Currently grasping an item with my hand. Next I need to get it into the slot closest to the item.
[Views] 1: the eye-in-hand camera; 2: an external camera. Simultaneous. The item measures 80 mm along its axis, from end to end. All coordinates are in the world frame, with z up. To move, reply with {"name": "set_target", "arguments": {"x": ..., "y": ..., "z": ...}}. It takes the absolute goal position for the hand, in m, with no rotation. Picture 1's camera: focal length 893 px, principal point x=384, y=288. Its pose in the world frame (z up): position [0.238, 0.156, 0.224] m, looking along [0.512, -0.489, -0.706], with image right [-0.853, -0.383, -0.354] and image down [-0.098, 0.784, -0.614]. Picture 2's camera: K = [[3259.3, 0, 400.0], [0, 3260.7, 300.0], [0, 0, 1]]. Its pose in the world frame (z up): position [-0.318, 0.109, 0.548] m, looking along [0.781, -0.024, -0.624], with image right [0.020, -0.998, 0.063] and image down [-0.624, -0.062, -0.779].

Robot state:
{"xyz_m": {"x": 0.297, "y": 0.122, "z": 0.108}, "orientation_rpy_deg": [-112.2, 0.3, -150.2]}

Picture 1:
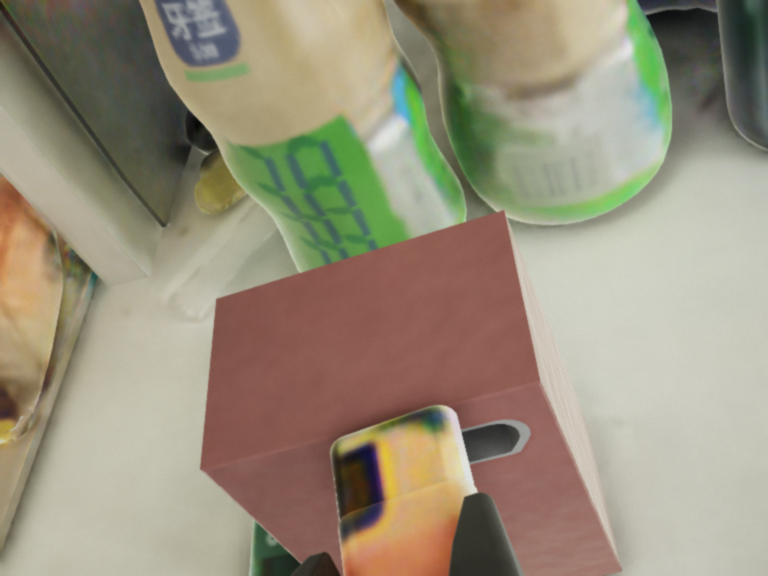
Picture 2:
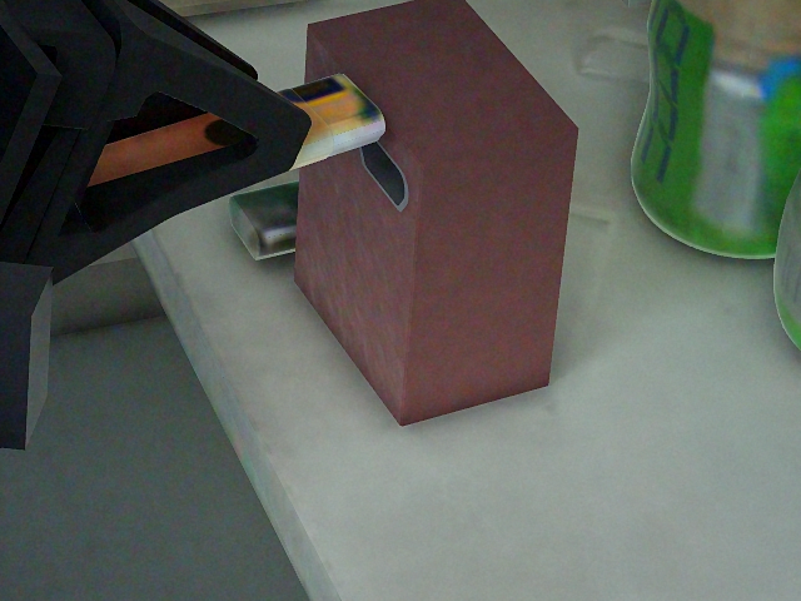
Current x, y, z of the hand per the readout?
{"x": 0.297, "y": 0.122, "z": 0.108}
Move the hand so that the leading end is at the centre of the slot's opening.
{"name": "set_target", "arguments": {"x": 0.292, "y": 0.116, "z": 0.094}}
